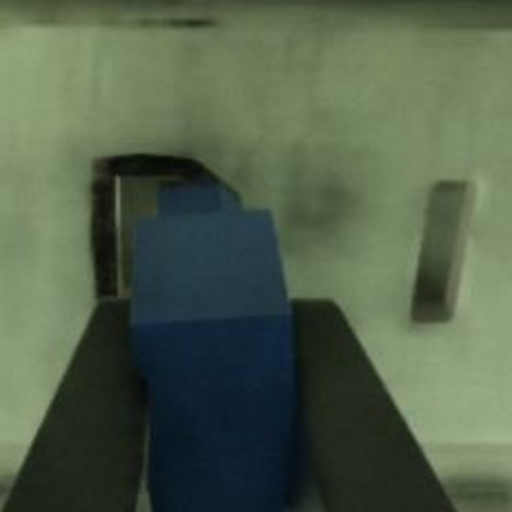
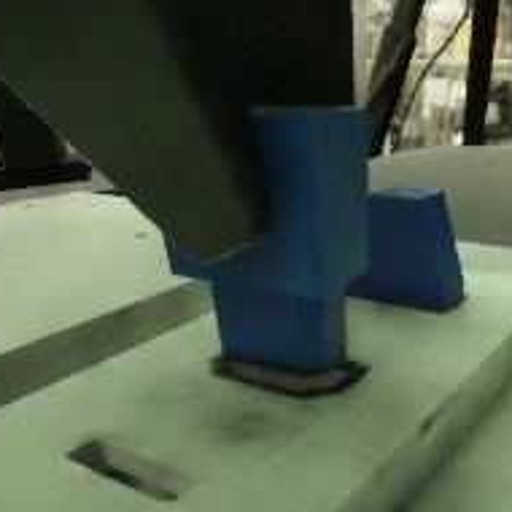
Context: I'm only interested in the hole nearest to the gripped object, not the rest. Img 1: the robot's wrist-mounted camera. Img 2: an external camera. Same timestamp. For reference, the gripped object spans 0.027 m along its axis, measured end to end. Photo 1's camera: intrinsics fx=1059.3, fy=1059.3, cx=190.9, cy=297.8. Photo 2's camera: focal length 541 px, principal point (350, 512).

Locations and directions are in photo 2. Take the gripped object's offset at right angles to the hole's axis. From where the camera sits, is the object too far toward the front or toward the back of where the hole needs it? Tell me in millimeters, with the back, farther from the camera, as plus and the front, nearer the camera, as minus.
-4.6 mm
